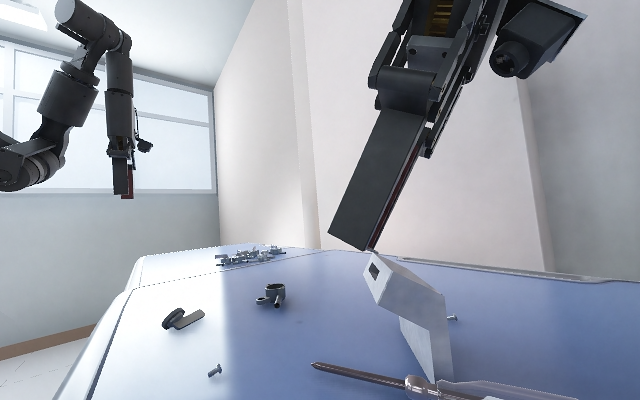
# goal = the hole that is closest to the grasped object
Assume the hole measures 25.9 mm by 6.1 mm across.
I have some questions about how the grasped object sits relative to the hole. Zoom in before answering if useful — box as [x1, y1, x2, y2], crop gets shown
[350, 200, 450, 300]
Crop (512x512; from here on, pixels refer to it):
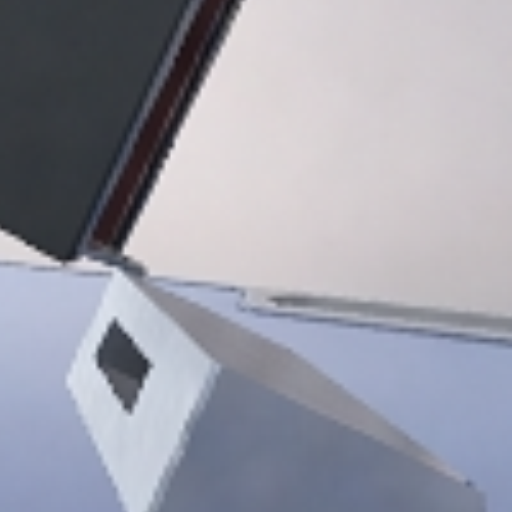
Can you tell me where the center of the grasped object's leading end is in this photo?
(146, 272)
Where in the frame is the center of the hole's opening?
(120, 361)
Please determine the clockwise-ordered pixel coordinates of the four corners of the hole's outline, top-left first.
(113, 315), (152, 364), (128, 417), (93, 358)
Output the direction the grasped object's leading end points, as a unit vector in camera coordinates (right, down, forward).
[0.91, 0.41, -0.06]
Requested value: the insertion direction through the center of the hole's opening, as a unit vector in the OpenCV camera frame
[0.90, 0.42, -0.09]
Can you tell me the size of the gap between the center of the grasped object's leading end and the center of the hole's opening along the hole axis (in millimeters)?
1.9 mm
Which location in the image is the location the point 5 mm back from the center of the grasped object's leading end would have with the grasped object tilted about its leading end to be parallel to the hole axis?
(106, 253)
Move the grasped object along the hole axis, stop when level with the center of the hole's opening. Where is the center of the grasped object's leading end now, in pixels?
(161, 279)
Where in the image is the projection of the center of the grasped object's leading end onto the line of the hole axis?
(105, 354)
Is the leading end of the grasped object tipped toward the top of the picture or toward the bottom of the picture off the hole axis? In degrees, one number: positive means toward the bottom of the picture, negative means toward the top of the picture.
-0.7
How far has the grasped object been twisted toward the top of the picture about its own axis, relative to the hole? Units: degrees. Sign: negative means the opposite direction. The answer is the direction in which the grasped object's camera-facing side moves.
-1.6
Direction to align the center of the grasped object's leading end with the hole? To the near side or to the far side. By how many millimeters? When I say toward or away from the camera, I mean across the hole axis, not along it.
Hard to tell from this view: somewhere between 1.0 mm to the far side and 12.0 mm to the far side. A closer look or another angle would help.
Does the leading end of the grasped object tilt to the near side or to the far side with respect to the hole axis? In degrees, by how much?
far side, 1.5 degrees
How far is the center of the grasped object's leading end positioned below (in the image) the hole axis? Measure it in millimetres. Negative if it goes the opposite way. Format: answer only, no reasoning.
-10.5
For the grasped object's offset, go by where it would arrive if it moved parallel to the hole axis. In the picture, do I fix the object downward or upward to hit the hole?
Fix it downward in the picture.
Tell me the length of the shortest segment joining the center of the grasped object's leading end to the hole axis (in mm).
10.9 mm
